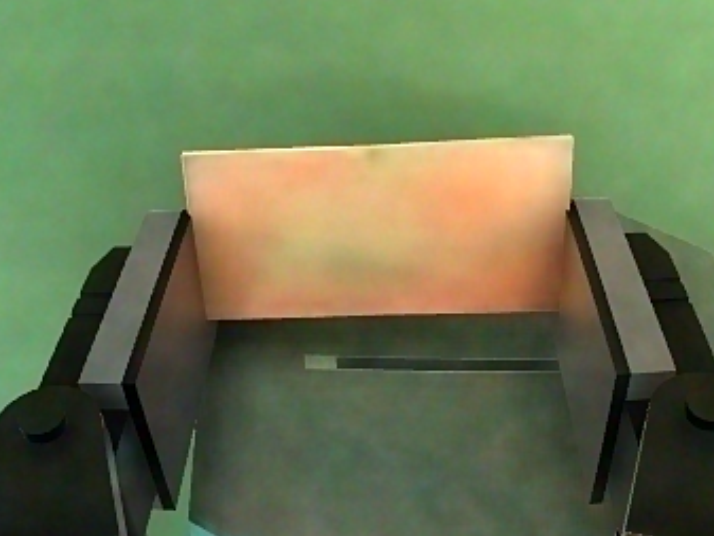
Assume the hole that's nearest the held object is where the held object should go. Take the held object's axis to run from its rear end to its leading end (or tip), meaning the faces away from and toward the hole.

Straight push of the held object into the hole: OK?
No. Swing the held object's rear end 15° to the right and 15° toward the viewer, pivoting on its leading end. Twist it 6° anticlockwise, as seen from its rear end. Move the held object 19.8 mm to the right and 7.2 mm away from the viewer. Then guide it straight in.

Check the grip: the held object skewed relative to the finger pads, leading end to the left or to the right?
right
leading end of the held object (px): [380, 316]
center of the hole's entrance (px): [505, 365]
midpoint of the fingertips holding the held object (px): [379, 273]
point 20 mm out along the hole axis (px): [537, 279]
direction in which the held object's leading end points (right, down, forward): [0.08, 0.91, 0.41]
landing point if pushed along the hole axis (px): [371, 366]
